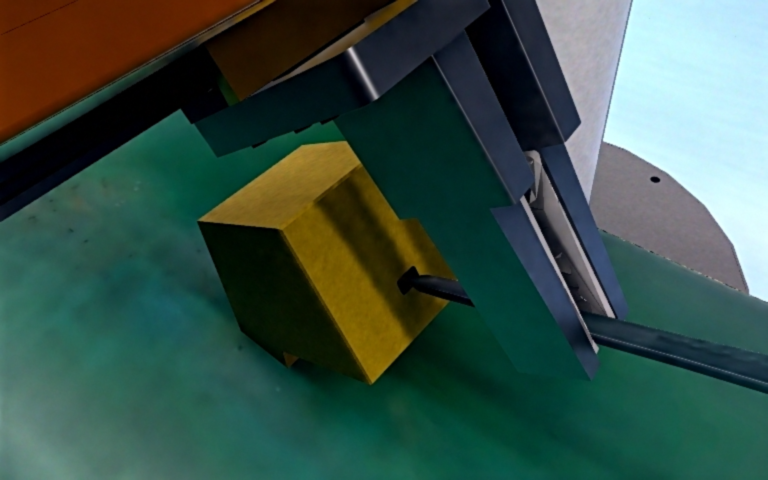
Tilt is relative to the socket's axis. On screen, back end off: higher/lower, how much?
Lower, 4°
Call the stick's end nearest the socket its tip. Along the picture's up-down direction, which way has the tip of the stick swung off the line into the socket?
Upward
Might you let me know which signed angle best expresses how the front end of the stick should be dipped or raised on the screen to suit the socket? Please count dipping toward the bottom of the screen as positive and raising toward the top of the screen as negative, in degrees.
+4°
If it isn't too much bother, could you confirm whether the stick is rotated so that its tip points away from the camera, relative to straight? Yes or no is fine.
No
